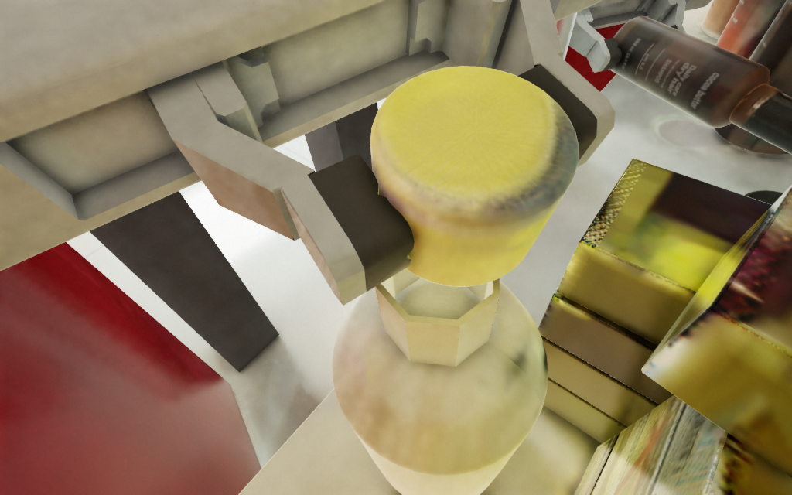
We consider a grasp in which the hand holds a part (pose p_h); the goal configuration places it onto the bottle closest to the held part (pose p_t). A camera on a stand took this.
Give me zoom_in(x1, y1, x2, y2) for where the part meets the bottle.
zoom_in(310, 40, 620, 350)
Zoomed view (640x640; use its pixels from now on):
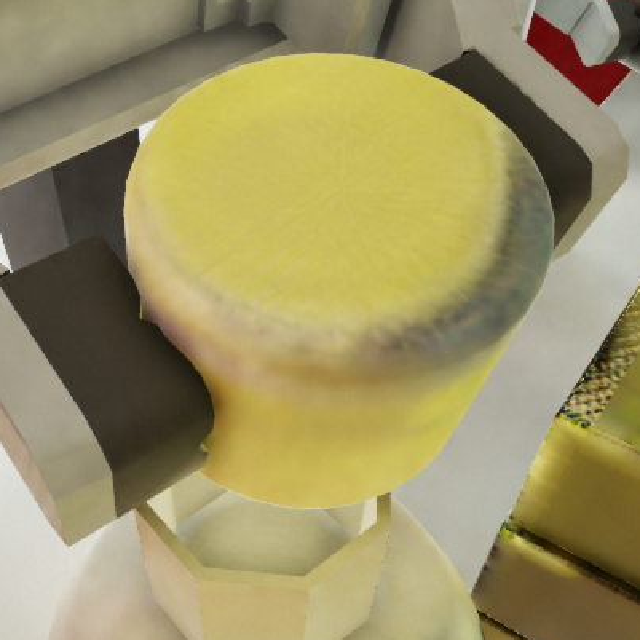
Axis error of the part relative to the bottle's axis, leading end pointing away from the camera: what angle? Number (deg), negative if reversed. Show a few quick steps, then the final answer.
If it were straight, the part would be seen about 43° from end-on
It's seen about 33° from end-on
Its top leans 43 - 33 = 10° closer to the camera, so its leading end points farther from the camera
Final answer: +10
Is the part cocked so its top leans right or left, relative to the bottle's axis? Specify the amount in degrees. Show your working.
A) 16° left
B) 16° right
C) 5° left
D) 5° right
Leading end at (297, 362)
20 mm back along its center line: (330, 232)
If it were straight, that would be at (307, 202)
The difference has a component of 23.3 px right
At about 12.09 px/mm, that's 23.3 / 12.09 = 1.9 mm
Its top leans asin(1.9 / 20) = 5° that way, so its leading end points left
Final answer: D
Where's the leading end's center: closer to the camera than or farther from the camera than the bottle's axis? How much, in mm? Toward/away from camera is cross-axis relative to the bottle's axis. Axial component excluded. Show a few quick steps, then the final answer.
Leading end at (297, 362), bottle at (262, 472)
Gap along the axis ≈ 8.1 mm
Pushed straight on, it lands at (295, 411)
Its miss has a component of 61.9 px farther from the camera
Scale that way ≈ 7.29 px/mm
Offset = 61.9 / 7.29 = 8.5 mm
Final answer: farther, 8.5 mm
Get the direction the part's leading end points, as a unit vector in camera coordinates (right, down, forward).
[0.00, 0.47, 0.89]
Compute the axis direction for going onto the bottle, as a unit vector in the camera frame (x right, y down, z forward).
[0.08, 0.62, 0.78]
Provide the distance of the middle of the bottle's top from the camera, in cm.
8.7 cm
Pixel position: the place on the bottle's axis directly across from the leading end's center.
(263, 425)
